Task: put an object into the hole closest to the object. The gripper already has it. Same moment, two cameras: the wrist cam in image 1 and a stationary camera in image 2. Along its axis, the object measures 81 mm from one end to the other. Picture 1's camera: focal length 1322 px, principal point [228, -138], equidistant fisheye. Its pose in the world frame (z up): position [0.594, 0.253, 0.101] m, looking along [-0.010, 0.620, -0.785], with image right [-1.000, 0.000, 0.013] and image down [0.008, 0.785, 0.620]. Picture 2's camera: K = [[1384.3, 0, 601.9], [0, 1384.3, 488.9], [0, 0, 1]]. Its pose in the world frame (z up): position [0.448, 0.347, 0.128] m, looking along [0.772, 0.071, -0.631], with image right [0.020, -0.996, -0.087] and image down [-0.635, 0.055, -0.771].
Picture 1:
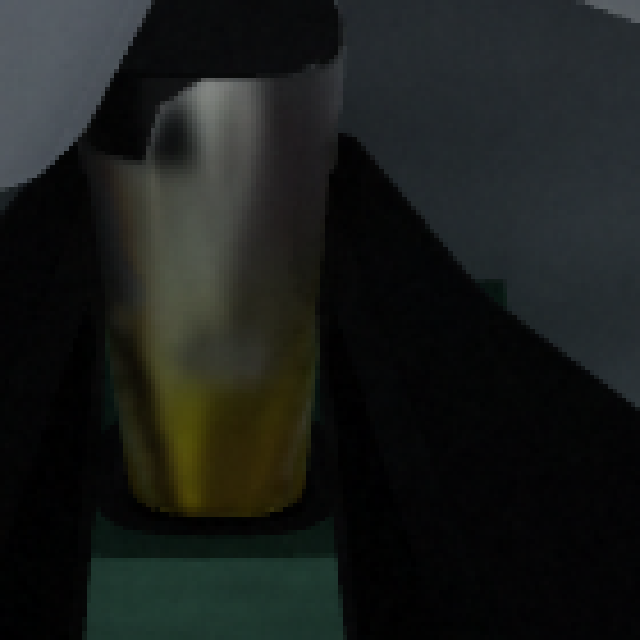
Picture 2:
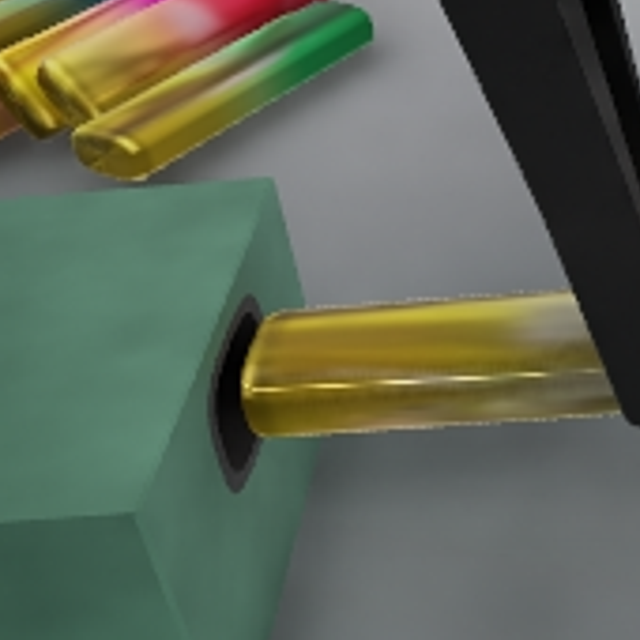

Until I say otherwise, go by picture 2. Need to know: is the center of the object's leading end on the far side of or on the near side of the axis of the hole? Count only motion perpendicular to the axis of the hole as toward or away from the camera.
Near side
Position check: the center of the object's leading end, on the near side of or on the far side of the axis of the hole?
Near side
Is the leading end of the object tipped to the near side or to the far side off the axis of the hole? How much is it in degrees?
Far side, 1°
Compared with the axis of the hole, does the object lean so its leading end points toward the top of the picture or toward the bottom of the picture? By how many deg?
0°
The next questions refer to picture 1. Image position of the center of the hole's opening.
[216, 472]
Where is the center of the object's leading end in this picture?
[217, 482]
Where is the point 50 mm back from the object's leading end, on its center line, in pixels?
[210, 256]
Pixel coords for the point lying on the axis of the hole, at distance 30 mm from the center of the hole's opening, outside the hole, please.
[207, 352]
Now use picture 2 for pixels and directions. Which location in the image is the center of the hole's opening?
[244, 390]
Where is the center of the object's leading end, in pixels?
[257, 373]
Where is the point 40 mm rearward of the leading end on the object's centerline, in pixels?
[566, 351]
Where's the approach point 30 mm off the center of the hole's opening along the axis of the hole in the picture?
[472, 373]
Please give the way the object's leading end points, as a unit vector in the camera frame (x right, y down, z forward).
[-1.00, 0.06, 0.07]
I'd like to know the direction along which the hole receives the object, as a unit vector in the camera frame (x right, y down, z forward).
[-1.00, 0.07, 0.05]
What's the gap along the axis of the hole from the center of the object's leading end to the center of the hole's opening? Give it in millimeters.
2.5 mm
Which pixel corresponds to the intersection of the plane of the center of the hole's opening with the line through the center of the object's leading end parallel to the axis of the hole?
[238, 374]
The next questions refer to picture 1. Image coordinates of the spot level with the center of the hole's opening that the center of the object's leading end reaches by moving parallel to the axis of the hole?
[218, 491]
